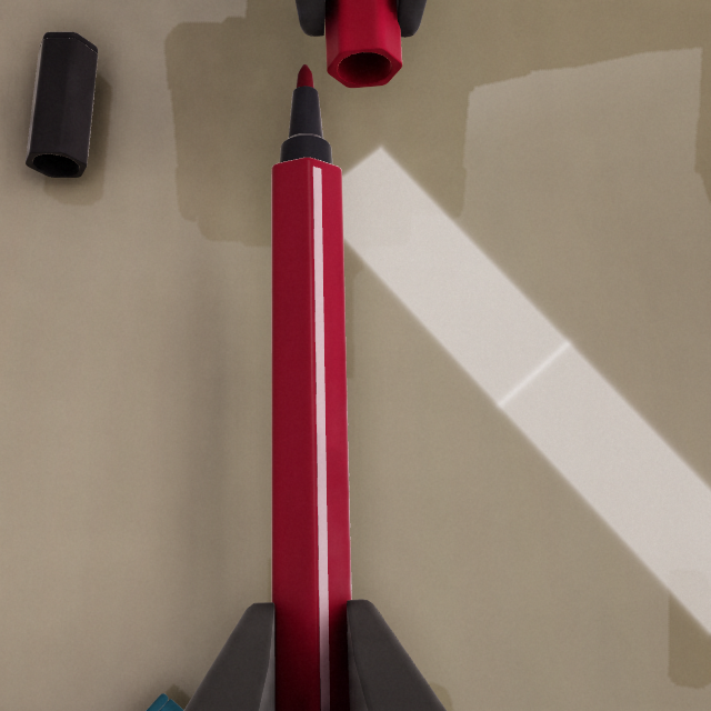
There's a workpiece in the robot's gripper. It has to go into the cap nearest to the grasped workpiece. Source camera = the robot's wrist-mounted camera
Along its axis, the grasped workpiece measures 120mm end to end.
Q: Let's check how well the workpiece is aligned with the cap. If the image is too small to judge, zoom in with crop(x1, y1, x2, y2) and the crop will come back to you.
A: crop(160, 0, 440, 280)
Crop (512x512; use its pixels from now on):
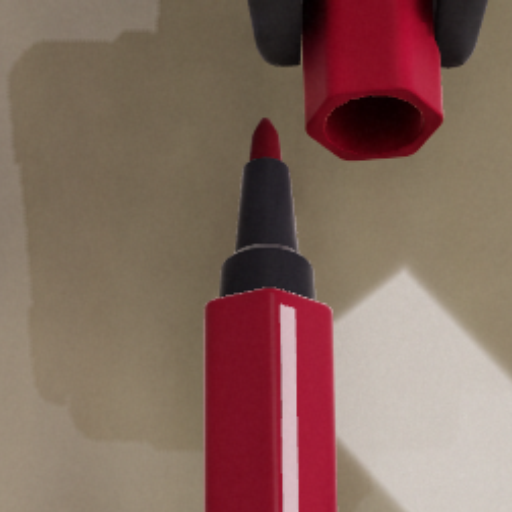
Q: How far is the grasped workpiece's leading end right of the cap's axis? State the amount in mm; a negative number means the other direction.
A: -8.9
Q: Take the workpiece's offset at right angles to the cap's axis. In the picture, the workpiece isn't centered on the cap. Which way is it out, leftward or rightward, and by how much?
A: Leftward, 8.9 mm
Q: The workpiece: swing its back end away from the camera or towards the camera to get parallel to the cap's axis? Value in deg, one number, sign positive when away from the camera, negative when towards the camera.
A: -1
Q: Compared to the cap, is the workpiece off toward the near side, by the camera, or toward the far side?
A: Toward the near side, 3.8 mm.
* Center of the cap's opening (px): [374, 126]
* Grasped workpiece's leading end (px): [265, 118]
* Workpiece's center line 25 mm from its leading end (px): [268, 407]
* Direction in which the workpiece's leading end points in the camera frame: [-0.02, -0.97, 0.23]
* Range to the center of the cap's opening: 13.3 cm
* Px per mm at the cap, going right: 12.0
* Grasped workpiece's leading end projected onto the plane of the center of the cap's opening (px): [264, 102]
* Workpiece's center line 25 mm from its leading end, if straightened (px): [273, 405]
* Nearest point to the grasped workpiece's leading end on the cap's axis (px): [375, 142]
